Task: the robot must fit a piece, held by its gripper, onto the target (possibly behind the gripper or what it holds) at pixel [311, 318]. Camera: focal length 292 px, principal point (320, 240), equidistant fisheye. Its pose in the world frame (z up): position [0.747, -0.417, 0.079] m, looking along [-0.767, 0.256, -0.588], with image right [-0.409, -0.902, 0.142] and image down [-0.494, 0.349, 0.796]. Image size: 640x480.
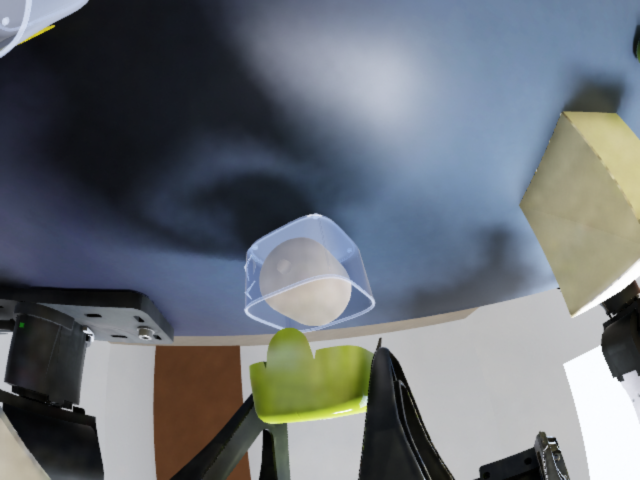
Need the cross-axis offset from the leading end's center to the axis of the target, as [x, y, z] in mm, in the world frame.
[-0.2, -0.1, 0.0]
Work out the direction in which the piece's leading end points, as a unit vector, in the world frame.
[0.01, -0.01, -1.00]
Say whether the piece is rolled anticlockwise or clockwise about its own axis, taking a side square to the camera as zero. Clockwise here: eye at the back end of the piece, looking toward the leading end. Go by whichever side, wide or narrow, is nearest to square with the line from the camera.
Anticlockwise
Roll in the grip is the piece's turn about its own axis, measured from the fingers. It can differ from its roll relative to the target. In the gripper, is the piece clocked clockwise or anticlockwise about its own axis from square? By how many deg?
Clockwise, 7°
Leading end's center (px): (314, 341)
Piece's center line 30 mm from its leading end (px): (325, 416)
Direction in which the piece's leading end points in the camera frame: [-0.14, -0.81, 0.58]
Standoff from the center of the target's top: 9.9 mm
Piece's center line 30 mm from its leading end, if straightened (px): (326, 416)
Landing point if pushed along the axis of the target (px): (311, 318)
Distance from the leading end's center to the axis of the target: 0.2 mm
